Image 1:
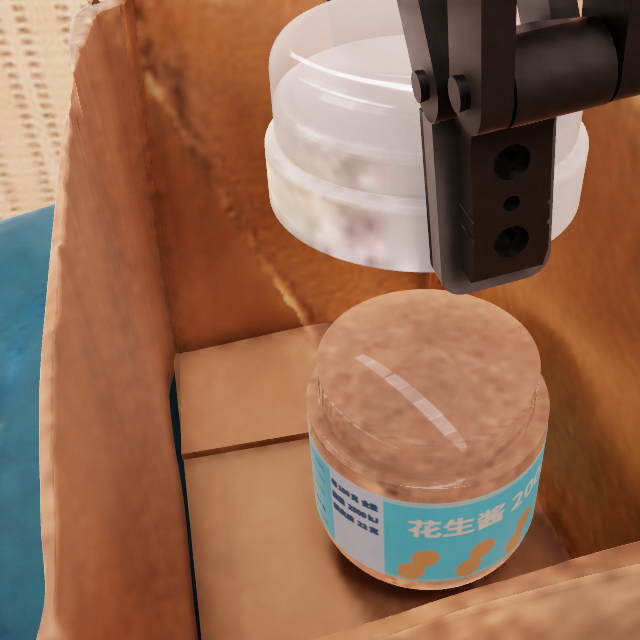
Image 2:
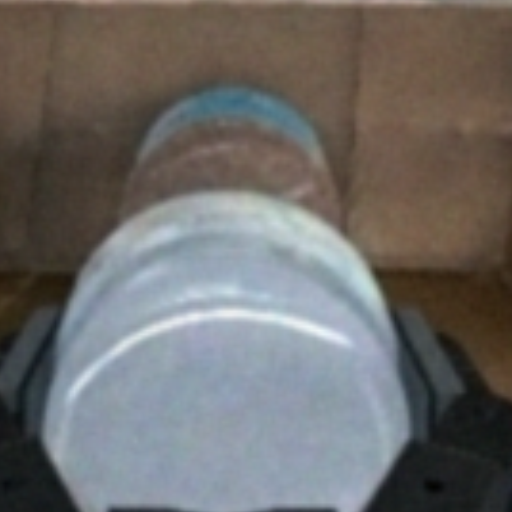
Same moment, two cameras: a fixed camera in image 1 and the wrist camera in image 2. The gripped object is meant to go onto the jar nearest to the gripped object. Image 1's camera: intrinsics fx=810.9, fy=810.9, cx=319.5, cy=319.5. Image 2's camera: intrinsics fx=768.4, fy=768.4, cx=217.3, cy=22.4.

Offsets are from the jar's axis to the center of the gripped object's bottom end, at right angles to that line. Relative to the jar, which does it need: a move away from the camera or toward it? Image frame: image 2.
away
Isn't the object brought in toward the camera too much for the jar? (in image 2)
Yes
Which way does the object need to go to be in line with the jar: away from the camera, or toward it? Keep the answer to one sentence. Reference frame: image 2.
It needs to go away from the camera.
